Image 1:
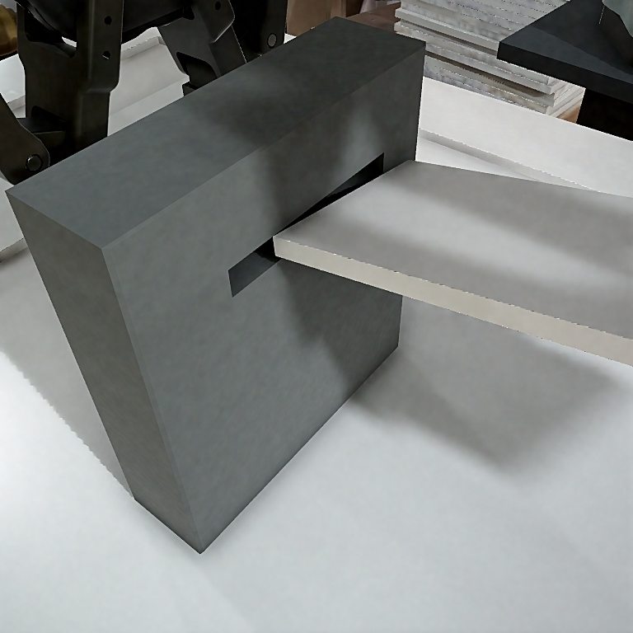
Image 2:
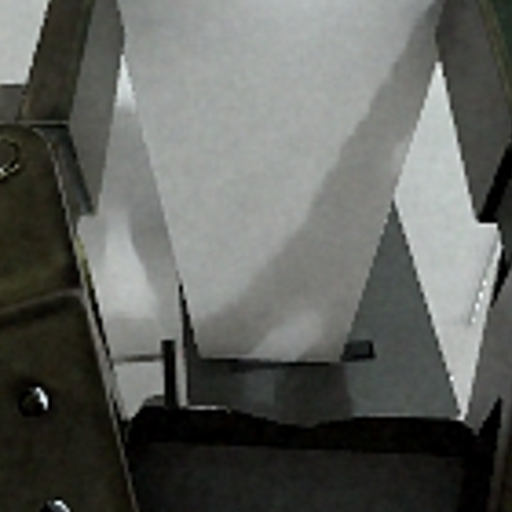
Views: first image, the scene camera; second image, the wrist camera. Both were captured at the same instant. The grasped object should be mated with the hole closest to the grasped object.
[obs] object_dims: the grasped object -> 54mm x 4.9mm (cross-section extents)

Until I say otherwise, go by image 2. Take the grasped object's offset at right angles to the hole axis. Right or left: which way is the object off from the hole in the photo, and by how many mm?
Left, 12.1 mm

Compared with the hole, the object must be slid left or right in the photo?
Right

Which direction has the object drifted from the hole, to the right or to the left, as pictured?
It has drifted to the left.

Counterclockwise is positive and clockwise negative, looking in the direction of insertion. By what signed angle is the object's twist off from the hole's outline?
-8°

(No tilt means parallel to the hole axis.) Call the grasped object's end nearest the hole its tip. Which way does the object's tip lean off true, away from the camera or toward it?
Away

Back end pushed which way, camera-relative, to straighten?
Away from the camera.
